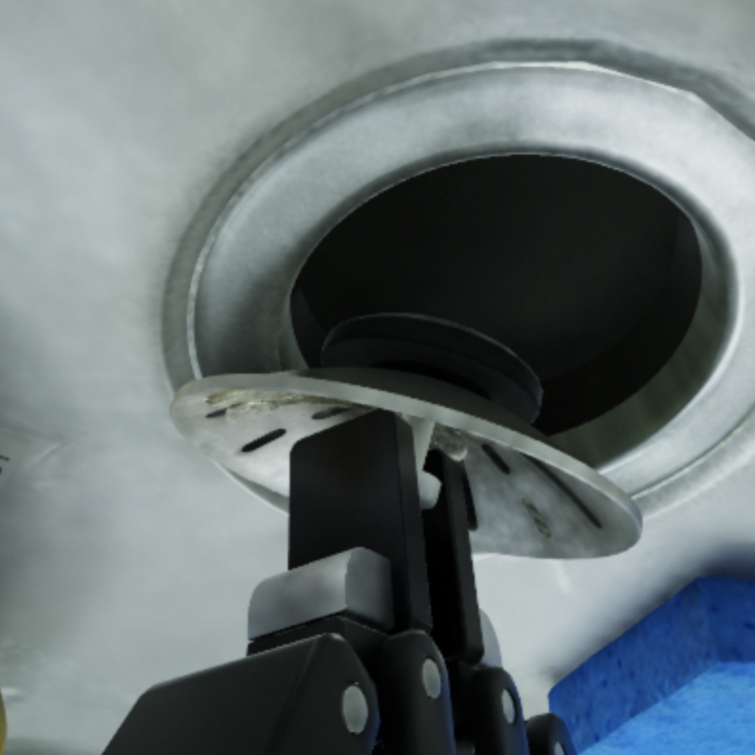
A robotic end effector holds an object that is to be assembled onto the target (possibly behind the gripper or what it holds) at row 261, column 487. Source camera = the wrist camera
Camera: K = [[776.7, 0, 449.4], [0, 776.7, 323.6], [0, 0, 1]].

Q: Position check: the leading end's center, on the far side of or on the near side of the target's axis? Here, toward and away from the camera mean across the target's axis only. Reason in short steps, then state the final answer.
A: Leading end at (437, 357), target at (487, 261)
Gap along the axis ≈ 30.4 mm
Pushed straight on, it lands at (428, 261)
Its miss has a component of 7.9 px to the near side
Scale that way ≈ 3.62 px/mm
Offset = 7.9 / 3.62 = 2.2 mm
Answer: near side
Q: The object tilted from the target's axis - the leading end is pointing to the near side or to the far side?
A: near side
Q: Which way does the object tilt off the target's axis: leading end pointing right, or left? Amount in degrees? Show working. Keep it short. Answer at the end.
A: Leading end at (437, 357)
10 mm back along its center line: (424, 405)
If it were straight, that would be at (440, 395)
The difference has a component of 18.6 px left
At about 5.45 px/mm, that's 18.6 / 5.45 = 3.4 mm
Its rear end leans asin(3.4 / 10) = 20° that way, so its leading end points right
Answer: right, 20 degrees
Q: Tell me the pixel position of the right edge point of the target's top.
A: (676, 235)
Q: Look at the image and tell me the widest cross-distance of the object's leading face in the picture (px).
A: 200 px
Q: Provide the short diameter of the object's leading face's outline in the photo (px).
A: 79 px
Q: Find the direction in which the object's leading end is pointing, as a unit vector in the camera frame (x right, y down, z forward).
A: [0.24, -0.87, 0.43]
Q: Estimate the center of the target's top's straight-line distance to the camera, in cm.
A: 17.3 cm
